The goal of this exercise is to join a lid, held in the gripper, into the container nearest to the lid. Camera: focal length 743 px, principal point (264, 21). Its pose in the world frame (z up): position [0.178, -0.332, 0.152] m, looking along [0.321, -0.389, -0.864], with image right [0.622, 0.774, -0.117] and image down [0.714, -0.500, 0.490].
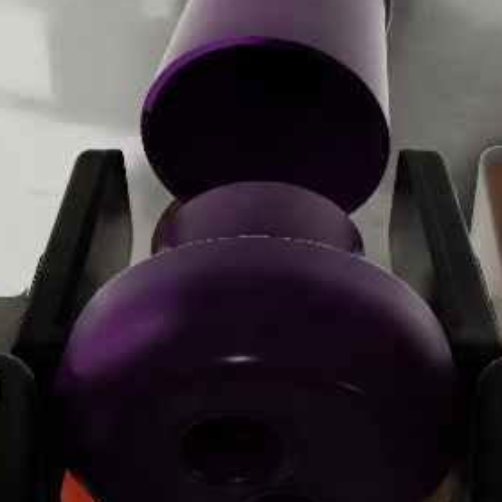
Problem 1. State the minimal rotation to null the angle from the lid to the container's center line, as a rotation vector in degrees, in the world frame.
[5, -3, 0]

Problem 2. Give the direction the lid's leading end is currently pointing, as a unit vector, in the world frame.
[-0.06, -0.08, -0.99]

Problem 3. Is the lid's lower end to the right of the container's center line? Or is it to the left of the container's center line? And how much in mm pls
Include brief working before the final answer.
Leading end at (261, 260), container at (262, 144)
Gap along the axis ≈ 25.0 mm
Pushed straight in, it lands at (279, 147)
Its miss has a component of 16.7 px right
Scale that way ≈ 5.9 px/mm
Offset = 16.7 / 5.9 = 2.8 mm
Final answer: 2.8 mm right

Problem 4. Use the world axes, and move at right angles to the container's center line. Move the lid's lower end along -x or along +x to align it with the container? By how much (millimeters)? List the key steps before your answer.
Move right ≈ -2.8 mm, along [0.72, 0.69, 0.00]
Move to the far side ≈ 0.0 mm, along [0.69, -0.72, 0.00]
x: -2.8 × 0.72 + 0.0 × 0.69 = -2.0 mm
Final answer: 2.0 mm -x

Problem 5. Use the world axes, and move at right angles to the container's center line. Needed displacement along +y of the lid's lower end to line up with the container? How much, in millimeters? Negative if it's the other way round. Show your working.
Move right ≈ -2.8 mm, along [0.72, 0.69, 0.00]
Move to the far side ≈ 0.0 mm, along [0.69, -0.72, 0.00]
y: -2.8 × 0.69 + 0.0 × -0.72 = -1.9 mm
Final answer: -1.9

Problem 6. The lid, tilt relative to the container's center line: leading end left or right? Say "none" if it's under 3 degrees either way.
left

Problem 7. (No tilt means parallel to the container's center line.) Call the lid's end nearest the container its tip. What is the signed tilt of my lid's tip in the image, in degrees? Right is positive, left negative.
-6°

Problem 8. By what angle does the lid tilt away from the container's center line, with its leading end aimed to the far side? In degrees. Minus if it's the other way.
+1
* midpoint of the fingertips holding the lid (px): (261, 184)
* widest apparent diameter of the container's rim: 232 px
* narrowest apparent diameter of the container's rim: 182 px
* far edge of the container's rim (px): (249, 227)
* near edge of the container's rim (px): (279, 46)
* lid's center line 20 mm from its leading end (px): (258, 391)
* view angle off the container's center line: 39 degrees
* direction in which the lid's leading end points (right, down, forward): [0.02, -0.49, 0.87]
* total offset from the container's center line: 2.8 mm
